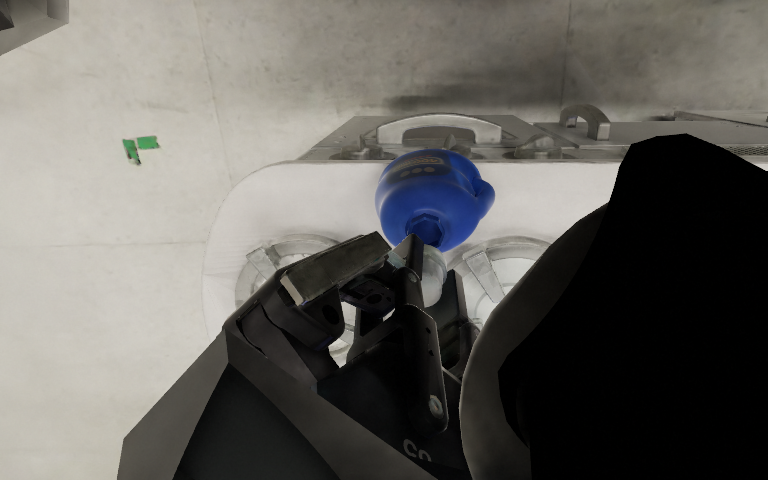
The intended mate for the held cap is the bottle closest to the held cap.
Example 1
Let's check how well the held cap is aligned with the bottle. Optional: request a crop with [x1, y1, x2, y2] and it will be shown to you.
[350, 180, 480, 310]
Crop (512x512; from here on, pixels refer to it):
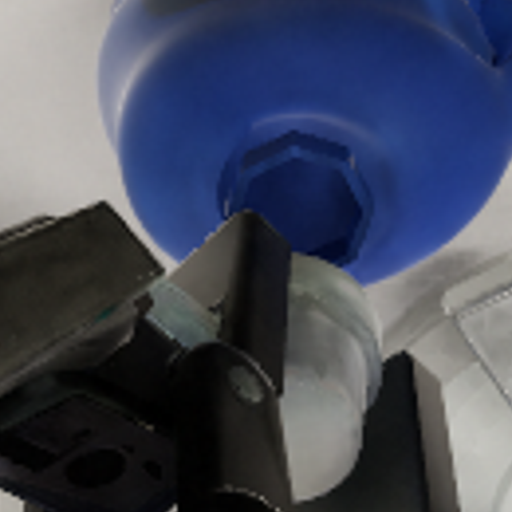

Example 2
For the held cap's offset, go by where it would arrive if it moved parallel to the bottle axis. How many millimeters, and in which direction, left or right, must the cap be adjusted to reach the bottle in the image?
2.1 mm, right

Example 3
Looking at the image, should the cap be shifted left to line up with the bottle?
No

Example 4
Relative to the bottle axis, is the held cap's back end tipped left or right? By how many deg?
1° left

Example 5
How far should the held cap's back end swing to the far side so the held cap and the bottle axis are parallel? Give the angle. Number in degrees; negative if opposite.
-7

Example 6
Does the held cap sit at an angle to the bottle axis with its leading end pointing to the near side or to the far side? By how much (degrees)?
7° to the near side

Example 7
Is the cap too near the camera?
No

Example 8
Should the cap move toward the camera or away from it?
toward
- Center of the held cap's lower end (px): (284,332)
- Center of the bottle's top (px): (299,217)
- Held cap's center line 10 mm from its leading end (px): (283,376)
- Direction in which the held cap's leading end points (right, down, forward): [0.10, -0.50, 0.86]
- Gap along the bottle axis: 10.7 mm
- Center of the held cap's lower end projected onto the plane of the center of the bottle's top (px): (284,297)
